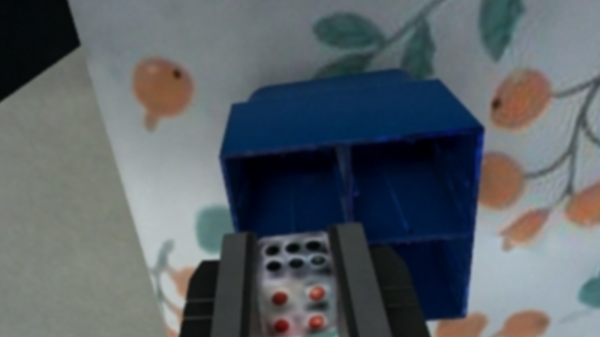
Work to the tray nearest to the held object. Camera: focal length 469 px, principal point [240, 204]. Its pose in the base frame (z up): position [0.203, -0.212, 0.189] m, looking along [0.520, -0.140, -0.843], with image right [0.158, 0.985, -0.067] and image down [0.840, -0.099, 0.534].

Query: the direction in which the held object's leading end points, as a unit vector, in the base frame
[-0.01, -0.01, -1.00]
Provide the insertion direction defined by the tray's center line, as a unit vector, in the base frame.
[0.00, 0.00, -1.00]
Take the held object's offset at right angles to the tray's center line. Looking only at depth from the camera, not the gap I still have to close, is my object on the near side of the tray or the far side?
It's on the far side.
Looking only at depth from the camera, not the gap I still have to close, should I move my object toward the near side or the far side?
Toward the near side.
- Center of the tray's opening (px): [290, 203]
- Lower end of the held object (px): [294, 260]
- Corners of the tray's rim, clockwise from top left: [225, 159], [345, 145], [350, 243], [243, 252]
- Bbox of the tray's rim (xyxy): [225, 145, 350, 252]
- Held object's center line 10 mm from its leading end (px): [296, 291]
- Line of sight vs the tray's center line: 32°
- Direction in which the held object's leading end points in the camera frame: [0.06, -0.54, 0.84]
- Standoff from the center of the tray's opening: 18 mm
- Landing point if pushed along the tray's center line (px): [292, 217]
